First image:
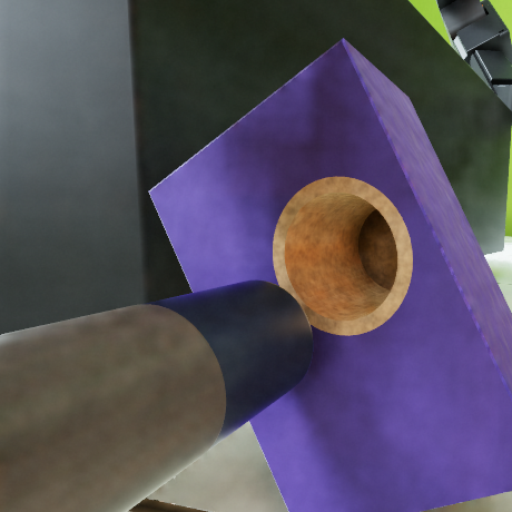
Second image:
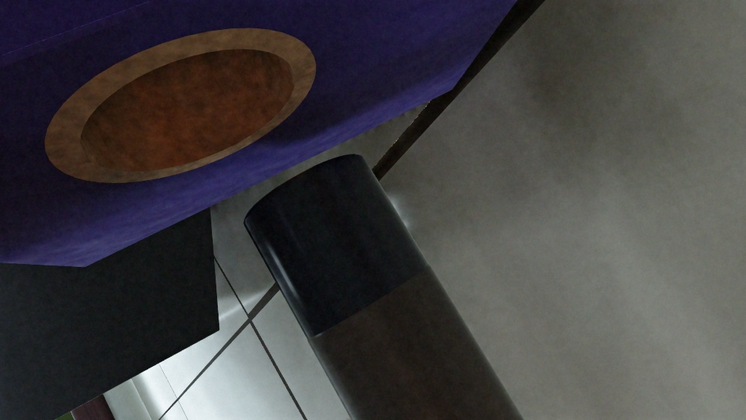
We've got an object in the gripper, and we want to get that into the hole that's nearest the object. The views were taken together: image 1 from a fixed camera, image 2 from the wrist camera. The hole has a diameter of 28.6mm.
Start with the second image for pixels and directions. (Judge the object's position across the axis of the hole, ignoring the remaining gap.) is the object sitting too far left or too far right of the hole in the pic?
too far right
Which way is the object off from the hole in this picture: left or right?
right
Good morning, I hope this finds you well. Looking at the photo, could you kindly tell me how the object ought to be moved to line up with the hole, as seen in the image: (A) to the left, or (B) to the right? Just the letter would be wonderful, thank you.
A
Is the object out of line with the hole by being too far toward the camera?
No
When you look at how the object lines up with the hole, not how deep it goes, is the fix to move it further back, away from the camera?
No
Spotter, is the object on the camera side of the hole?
No
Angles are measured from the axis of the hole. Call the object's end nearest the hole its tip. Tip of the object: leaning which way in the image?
Left
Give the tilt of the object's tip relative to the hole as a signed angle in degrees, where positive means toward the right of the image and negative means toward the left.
-2°
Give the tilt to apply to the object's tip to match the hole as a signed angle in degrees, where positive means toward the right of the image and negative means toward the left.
+2°
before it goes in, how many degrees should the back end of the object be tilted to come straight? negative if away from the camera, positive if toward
-3°
